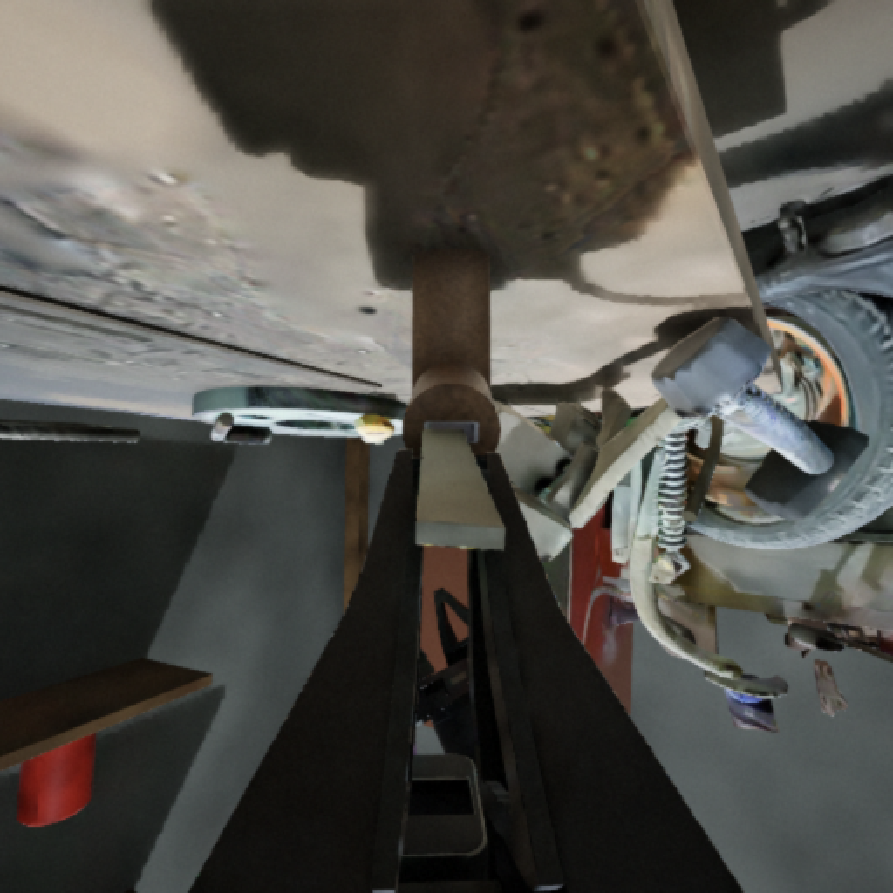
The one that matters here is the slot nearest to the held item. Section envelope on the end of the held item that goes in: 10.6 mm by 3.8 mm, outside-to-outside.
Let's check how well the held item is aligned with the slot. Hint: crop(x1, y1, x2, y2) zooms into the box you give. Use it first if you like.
crop(370, 350, 550, 530)
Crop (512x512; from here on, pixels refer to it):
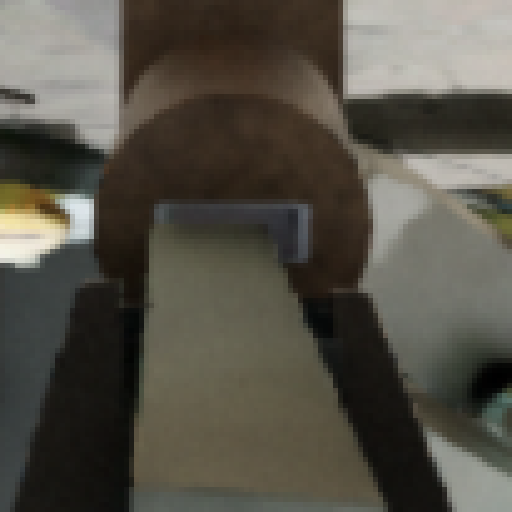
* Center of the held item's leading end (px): [208, 243]
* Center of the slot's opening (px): [232, 232]
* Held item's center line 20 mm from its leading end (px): [221, 319]
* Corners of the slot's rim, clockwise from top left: [164, 206], [300, 207], [299, 258], [165, 258]
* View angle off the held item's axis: 16°
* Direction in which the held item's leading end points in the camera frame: [-0.05, -0.29, 0.96]
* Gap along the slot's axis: 2.3 mm
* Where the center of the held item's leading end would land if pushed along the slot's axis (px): [209, 235]
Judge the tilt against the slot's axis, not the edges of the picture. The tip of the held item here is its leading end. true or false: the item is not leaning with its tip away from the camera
false
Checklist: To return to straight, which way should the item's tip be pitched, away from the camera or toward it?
The tip should be pitched 2° toward the camera.
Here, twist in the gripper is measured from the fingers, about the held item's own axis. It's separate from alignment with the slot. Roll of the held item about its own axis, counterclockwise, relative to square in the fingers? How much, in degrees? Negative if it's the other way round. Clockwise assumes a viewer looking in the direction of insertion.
0
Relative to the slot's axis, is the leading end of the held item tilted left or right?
Left
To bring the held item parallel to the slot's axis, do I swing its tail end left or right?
Left
